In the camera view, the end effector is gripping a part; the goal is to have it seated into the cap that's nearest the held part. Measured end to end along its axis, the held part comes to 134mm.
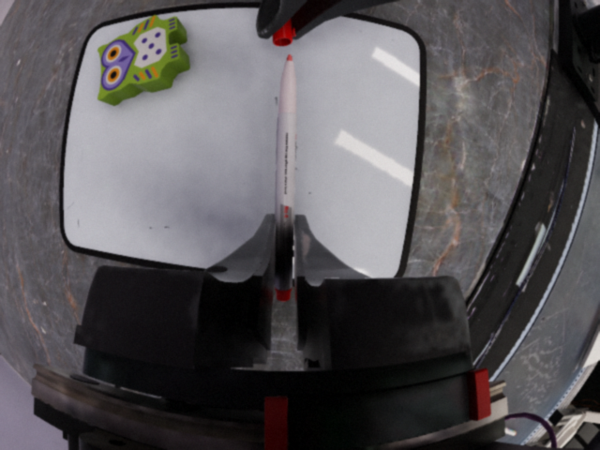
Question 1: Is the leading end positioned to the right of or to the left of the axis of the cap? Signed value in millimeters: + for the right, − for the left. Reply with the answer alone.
3.2
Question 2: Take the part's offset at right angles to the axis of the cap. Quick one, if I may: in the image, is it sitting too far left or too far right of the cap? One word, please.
right
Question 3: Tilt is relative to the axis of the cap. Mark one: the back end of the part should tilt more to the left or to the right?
right
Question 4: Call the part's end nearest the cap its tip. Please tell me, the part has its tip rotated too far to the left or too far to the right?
Too far to the right.
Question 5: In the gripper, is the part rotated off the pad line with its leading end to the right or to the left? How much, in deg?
Right, 1°
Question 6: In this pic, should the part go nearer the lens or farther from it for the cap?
Farther
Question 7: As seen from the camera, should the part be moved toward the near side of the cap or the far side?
far
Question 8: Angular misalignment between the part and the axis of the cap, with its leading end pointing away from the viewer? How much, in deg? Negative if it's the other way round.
-4
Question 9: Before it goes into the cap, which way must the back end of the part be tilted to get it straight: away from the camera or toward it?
The back end must be tilted 4° toward the camera.
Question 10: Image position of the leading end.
(289, 54)
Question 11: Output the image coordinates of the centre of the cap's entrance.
(282, 42)
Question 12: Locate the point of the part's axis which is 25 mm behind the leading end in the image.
(287, 99)
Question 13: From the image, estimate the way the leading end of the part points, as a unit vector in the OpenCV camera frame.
[0.03, -0.97, -0.25]
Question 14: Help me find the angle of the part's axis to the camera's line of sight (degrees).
68°
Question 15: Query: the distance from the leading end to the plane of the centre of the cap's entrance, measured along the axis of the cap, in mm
10.2 mm
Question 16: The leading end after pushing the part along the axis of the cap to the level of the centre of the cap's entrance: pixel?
(288, 38)
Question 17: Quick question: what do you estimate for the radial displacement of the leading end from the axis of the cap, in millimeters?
4.9 mm
